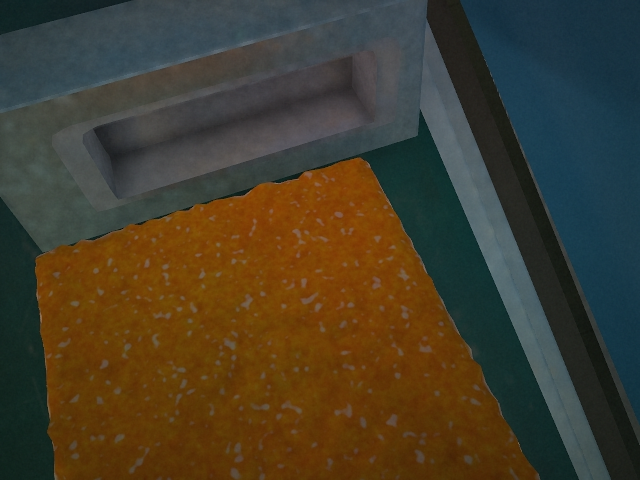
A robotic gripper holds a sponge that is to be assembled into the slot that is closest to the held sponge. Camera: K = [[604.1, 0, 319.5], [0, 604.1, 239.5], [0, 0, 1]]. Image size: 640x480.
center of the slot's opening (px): [241, 126]
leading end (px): [215, 228]
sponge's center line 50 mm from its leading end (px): [285, 455]
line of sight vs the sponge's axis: 53°
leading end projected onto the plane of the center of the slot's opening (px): [187, 141]
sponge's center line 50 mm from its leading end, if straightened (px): [285, 449]
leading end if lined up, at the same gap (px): [275, 209]
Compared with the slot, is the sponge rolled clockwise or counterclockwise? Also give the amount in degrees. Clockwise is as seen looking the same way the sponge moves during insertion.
clockwise, 1°
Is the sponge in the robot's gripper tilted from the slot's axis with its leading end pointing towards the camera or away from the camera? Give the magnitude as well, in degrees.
towards, 3°
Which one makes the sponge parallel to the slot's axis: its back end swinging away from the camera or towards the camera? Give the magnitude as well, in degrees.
towards, 3°
